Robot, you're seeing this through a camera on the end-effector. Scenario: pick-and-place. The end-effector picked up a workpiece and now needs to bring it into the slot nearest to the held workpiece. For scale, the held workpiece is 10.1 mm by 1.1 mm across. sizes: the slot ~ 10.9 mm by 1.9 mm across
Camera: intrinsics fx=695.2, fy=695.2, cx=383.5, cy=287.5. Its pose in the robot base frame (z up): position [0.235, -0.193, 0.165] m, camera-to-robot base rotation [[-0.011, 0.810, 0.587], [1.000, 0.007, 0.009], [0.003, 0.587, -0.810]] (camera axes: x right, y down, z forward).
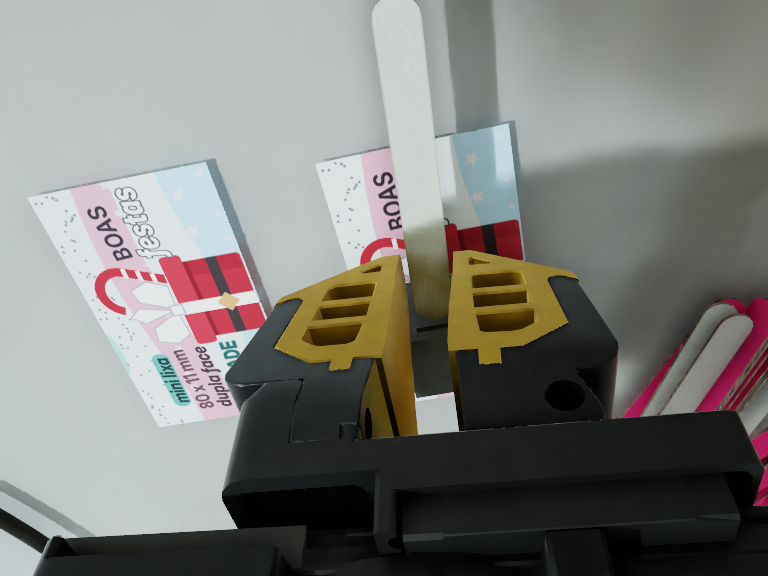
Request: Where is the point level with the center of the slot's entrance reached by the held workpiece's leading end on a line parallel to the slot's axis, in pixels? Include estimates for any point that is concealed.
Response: [436, 321]
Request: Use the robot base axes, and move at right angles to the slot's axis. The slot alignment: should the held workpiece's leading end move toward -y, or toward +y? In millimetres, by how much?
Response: 0.0 mm
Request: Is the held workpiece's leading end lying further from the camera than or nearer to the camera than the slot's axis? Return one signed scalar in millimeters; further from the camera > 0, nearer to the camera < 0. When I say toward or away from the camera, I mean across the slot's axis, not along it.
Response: 2.3
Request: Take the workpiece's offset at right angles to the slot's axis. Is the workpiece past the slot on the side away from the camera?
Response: Yes
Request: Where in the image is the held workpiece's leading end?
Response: [435, 317]
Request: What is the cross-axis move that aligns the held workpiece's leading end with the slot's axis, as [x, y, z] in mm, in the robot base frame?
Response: [0.0, 0.0, 2.3]
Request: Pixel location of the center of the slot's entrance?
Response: [436, 327]
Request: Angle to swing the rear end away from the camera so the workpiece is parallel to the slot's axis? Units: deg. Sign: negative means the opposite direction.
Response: -1
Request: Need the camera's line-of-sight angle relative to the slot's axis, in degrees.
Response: 51
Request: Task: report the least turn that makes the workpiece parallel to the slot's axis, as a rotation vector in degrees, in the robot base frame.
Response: [0, 1, 4]
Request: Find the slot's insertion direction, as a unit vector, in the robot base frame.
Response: [0.97, 0.23, 0.00]
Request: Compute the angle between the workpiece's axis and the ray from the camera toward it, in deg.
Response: 52
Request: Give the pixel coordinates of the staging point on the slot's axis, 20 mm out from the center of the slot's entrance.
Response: [422, 265]
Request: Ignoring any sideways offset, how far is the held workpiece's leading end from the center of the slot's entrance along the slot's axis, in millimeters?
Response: 1.3 mm
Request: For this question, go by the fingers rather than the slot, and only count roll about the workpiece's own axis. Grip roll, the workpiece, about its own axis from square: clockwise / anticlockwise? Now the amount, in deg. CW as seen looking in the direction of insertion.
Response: 3 degrees anticlockwise
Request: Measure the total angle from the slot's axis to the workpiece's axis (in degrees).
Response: 4
